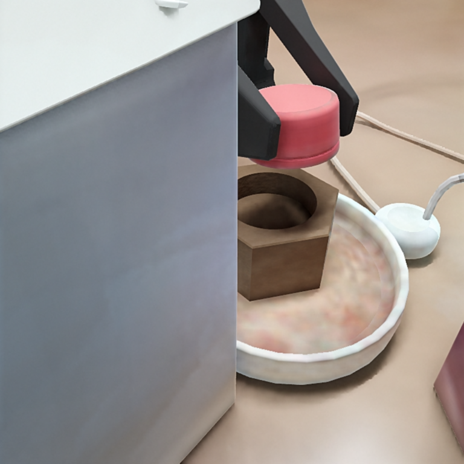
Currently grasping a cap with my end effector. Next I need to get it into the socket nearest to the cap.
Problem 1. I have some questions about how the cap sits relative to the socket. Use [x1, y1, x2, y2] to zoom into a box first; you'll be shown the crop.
[130, 60, 370, 300]
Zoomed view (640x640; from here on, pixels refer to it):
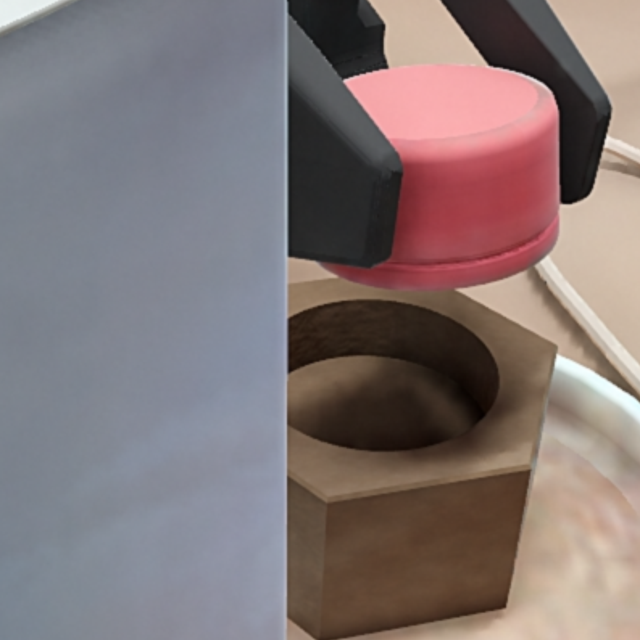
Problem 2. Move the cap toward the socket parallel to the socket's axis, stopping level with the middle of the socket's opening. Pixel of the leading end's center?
[415, 388]
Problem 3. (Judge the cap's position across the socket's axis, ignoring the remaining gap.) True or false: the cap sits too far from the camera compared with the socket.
False
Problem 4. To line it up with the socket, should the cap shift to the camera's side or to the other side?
the other side
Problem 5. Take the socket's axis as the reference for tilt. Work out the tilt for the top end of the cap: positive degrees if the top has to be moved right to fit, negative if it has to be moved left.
+6°
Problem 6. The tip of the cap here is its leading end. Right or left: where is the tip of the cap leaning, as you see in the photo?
right
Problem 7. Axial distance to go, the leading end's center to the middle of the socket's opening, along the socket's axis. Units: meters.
0.0252 m
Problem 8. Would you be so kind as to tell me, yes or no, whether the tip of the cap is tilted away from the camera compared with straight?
No
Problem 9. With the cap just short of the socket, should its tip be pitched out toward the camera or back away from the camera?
Back away from the camera
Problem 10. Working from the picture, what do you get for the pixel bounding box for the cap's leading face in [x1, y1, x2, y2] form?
[306, 186, 558, 292]
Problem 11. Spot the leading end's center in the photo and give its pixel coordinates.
[431, 235]
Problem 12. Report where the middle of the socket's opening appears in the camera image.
[375, 370]
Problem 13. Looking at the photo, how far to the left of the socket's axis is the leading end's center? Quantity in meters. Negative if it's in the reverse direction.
-0.0058
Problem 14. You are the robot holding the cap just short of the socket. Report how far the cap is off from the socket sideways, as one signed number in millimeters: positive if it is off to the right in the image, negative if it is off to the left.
+5.8 mm
